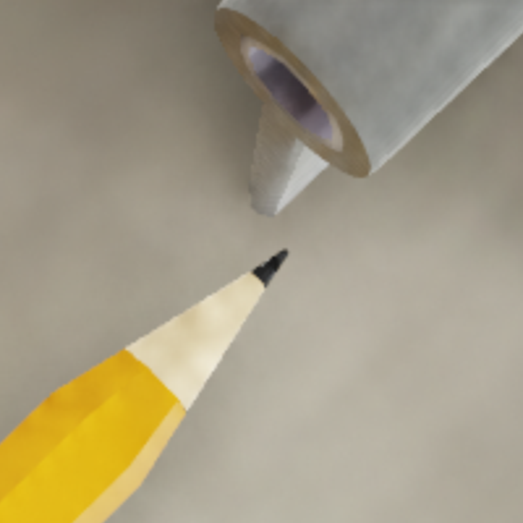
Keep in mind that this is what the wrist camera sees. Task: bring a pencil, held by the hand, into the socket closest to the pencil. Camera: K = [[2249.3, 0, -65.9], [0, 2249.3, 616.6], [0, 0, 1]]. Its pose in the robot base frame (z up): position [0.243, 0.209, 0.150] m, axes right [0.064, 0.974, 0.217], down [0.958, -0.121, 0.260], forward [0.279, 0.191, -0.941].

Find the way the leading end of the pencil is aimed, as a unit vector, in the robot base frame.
[-0.64, 0.77, 0.01]

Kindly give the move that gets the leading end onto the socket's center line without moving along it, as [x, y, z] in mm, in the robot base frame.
[-6.5, -5.1, 4.7]

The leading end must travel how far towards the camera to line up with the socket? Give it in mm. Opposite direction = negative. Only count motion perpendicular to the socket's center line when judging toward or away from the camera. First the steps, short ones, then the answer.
Leading end at [286, 250], socket at [291, 93]
Gap along the axis ≈ 4.8 mm
Pushed straight in, it lands at [345, 195]
Its miss has a component of 29.4 px farther from the camera
Scale that way ≈ 4.23 px/mm
Offset = 29.4 / 4.23 = 7.0 mm
=> 7.0

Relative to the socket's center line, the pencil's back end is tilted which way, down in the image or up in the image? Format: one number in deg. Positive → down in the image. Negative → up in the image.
1

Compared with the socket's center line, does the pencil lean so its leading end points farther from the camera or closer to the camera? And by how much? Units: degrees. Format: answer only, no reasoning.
closer, 1°

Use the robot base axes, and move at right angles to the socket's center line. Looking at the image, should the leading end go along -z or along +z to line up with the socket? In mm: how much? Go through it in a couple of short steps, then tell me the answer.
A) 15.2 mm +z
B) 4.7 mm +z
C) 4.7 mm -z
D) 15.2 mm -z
Move down in the image ≈ -6.5 mm, along [0.75, 0.59, 0.30]
Move farther from the camera ≈ -7.0 mm, along [0.24, 0.19, -0.95]
z: -6.5 × 0.3 + -7.0 × -0.95 = 4.7 mm
=> B

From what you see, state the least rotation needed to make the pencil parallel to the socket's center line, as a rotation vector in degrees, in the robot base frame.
[0, 0, -2]

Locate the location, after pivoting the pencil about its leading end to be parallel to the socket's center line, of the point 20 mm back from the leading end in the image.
[43, 481]

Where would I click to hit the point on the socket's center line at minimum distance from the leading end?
[229, 152]
